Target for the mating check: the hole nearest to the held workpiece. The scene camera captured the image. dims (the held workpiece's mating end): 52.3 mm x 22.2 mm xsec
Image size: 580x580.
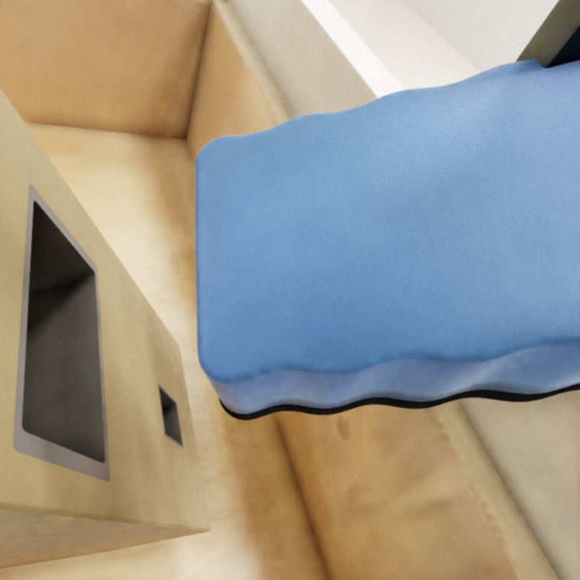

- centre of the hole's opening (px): (69, 328)
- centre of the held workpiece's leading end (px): (205, 283)
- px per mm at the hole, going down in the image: 4.7
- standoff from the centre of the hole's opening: 31.3 mm
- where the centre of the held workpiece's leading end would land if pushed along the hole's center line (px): (70, 330)
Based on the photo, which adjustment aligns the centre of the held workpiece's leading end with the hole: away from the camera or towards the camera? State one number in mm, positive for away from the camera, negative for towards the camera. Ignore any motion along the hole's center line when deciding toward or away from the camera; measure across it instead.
-0.3
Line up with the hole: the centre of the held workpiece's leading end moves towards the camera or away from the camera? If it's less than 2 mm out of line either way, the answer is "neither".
neither
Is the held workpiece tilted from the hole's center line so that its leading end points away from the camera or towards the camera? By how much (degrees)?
5° away
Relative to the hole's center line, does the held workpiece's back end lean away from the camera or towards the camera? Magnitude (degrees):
5° towards
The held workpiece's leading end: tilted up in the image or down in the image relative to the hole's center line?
up
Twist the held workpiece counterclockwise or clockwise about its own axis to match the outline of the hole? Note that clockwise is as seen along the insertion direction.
clockwise
